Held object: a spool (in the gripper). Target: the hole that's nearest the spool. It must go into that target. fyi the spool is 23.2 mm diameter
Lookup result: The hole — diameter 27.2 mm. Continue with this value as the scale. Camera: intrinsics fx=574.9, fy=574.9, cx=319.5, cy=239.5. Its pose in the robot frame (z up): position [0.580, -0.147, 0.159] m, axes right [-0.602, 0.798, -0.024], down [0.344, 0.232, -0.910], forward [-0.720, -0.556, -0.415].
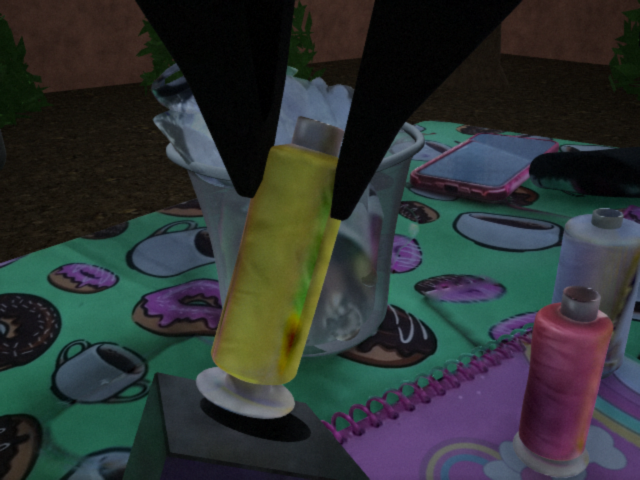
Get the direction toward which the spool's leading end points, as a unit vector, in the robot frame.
[0.40, -0.07, -0.91]
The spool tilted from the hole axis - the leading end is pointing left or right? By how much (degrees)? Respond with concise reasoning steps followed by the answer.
Leading end at (245, 393)
50 mm back along its center line: (305, 182)
If it were straight, that would be at (309, 184)
The difference has a component of 3.7 px left
At about 4.48 px/mm, that's 3.7 / 4.48 = 0.8 mm
Its rear end leans asin(0.8 / 50) = 1° that way, so its leading end points right
Answer: Right, 1°
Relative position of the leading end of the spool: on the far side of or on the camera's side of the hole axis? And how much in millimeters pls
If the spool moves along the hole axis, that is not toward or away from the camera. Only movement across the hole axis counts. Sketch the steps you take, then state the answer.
Leading end at (245, 393), hole at (255, 416)
Gap along the axis ≈ 5.8 mm
Pushed straight in, it lands at (237, 418)
Its miss has a component of 6.7 px towards the camera
Scale that way ≈ 1.35 px/mm
Offset = 6.7 / 1.35 = 5.0 mm
Answer: Camera's side, 5.0 mm
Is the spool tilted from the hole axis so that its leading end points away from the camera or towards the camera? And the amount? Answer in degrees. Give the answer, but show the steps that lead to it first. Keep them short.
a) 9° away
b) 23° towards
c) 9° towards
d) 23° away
If it were straight, the spool would be seen about 75° from end-on
It's seen about 66° from end-on
Its rear end leans 75 - 66 = 9° towards the camera, so its leading end points away from the camera
Answer: a
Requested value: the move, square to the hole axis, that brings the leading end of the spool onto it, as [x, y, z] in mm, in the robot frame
[-5.4, 0.3, -3.3]
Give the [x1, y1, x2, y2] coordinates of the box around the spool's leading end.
[194, 371, 294, 419]
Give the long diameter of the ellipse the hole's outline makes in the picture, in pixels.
115 px
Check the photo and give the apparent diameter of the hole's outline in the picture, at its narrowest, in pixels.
35 px
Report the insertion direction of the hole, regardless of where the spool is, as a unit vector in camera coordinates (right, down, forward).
[-0.29, 0.96, -0.02]
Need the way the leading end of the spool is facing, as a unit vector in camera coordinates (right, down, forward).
[-0.28, 0.95, 0.13]
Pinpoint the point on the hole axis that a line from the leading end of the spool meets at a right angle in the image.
(263, 393)
